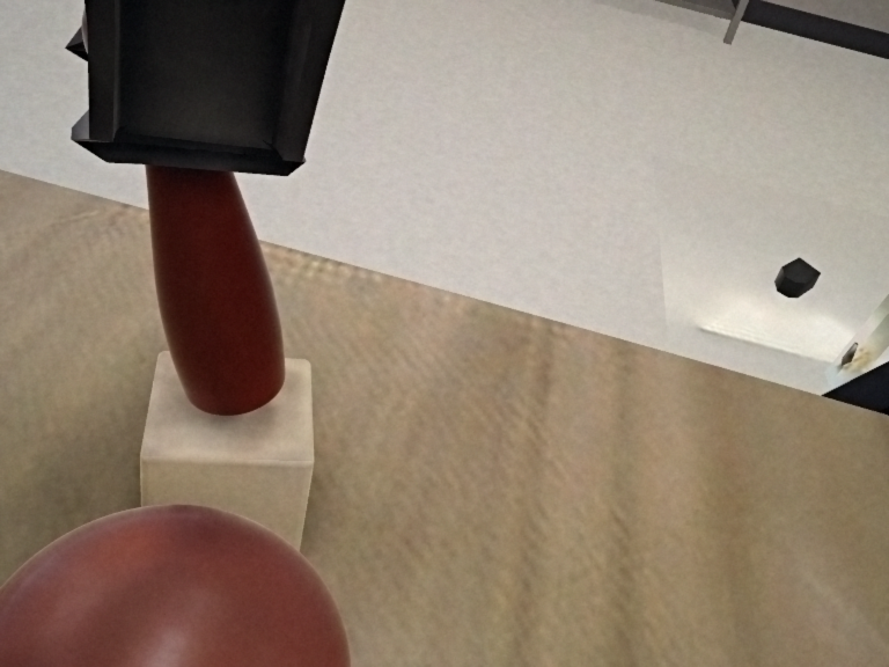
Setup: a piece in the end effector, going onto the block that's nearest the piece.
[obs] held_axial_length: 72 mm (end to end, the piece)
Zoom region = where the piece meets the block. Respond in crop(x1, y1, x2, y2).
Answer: crop(100, 110, 530, 540)
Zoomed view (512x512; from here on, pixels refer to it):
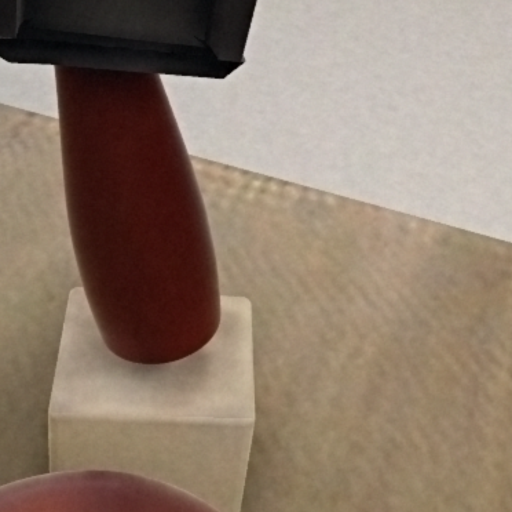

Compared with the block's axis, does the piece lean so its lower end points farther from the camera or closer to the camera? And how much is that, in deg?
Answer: farther, 2 degrees

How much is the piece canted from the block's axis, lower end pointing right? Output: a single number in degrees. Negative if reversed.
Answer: +12

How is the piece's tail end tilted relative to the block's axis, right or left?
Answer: left
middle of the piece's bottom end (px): [162, 324]
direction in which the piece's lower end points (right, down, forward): [0.00, 0.76, 0.65]
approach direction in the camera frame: [-0.20, 0.78, 0.59]
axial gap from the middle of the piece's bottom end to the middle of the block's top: 5 mm
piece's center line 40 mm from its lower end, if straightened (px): [179, 90]
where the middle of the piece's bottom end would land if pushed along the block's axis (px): [160, 348]
